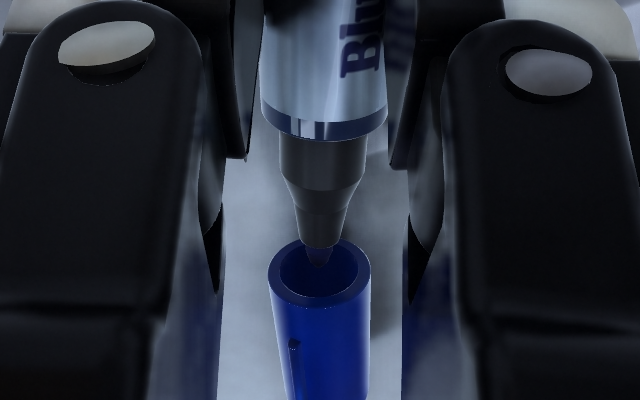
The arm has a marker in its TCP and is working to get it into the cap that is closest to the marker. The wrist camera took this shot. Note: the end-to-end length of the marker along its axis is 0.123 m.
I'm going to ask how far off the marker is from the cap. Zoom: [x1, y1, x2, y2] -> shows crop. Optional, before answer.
[240, 150, 450, 360]
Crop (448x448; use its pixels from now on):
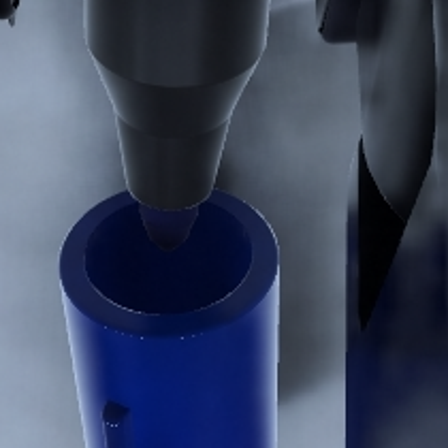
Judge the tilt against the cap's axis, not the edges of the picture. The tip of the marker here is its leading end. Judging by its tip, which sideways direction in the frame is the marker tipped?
Left
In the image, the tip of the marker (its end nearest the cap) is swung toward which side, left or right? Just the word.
left
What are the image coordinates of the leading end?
(167, 246)
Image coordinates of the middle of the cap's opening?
(168, 252)
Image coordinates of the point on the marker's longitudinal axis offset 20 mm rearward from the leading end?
(175, 44)
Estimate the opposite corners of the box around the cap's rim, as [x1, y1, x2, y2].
[83, 196, 252, 314]
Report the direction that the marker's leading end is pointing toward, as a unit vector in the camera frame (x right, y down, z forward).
[-0.03, 0.79, 0.61]
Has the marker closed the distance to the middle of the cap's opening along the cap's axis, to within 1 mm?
Yes
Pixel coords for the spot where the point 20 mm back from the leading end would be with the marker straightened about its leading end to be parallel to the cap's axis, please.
(153, 44)
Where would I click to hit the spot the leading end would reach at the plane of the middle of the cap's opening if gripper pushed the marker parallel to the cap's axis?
(167, 247)
